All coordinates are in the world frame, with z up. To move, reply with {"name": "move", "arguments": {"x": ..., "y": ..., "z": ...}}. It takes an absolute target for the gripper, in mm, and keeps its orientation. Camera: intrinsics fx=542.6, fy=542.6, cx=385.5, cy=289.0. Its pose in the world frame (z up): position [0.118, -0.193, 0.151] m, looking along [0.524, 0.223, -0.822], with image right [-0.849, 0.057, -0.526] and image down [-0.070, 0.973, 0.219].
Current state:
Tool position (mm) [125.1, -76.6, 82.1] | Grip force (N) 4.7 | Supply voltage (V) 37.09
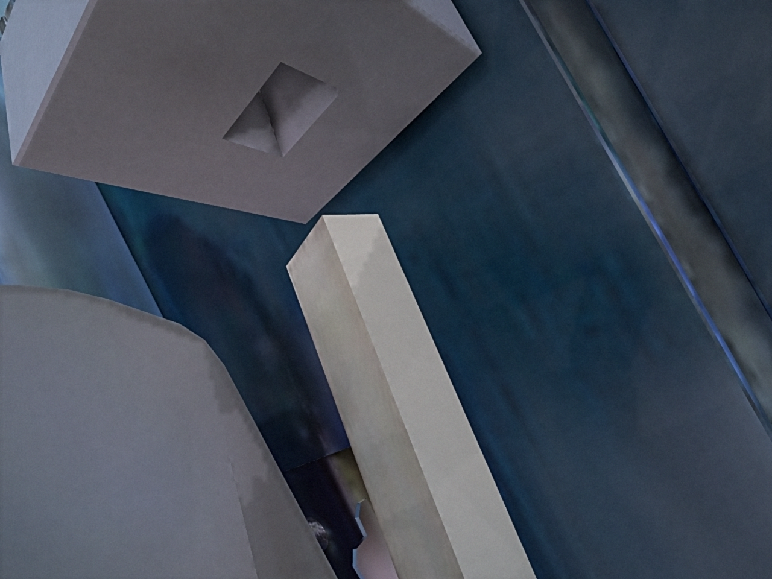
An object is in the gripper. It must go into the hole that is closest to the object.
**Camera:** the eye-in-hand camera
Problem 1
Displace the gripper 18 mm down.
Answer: {"name": "move", "arguments": {"x": 125.1, "y": -76.6, "z": 64.1}}

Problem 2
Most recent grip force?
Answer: 4.7 N
